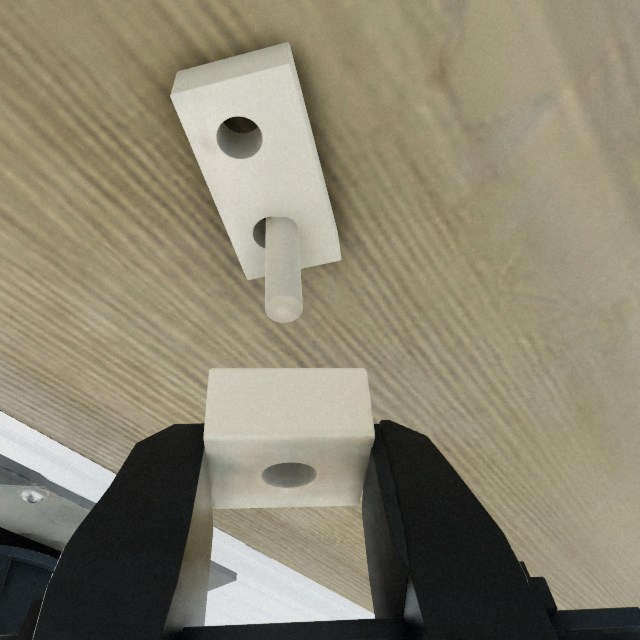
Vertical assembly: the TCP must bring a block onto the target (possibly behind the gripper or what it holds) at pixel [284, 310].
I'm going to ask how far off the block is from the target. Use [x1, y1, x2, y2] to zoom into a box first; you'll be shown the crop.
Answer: [180, 250, 460, 530]
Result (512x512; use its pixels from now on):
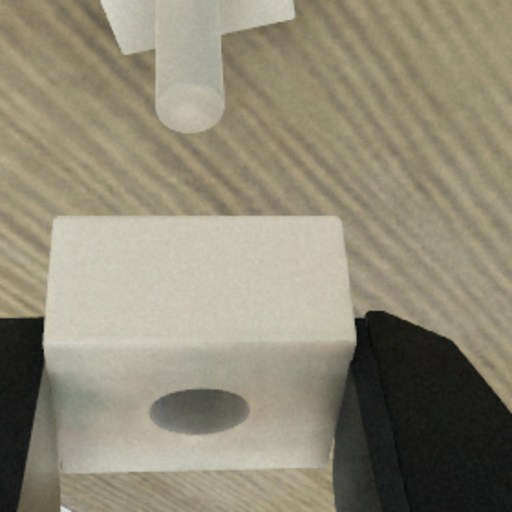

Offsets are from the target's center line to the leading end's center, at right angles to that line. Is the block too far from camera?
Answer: No

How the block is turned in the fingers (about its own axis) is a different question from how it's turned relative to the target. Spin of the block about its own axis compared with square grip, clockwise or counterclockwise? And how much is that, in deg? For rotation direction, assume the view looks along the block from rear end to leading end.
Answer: clockwise, 2 degrees

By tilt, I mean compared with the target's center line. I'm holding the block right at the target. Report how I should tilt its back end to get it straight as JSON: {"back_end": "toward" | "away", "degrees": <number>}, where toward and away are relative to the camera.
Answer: {"back_end": "toward", "degrees": 6}

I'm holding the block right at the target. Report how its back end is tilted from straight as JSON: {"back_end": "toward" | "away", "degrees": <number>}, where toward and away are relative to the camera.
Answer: {"back_end": "away", "degrees": 6}
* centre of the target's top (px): (190, 111)
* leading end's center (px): (196, 289)
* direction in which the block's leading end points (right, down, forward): [-0.05, -0.76, 0.65]
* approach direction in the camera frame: [-0.06, -0.69, 0.73]
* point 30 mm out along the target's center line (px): (195, 290)
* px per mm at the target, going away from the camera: 5.6
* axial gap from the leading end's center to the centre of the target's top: 30.4 mm
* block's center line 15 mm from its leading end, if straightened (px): (199, 405)
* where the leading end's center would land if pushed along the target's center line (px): (190, 107)
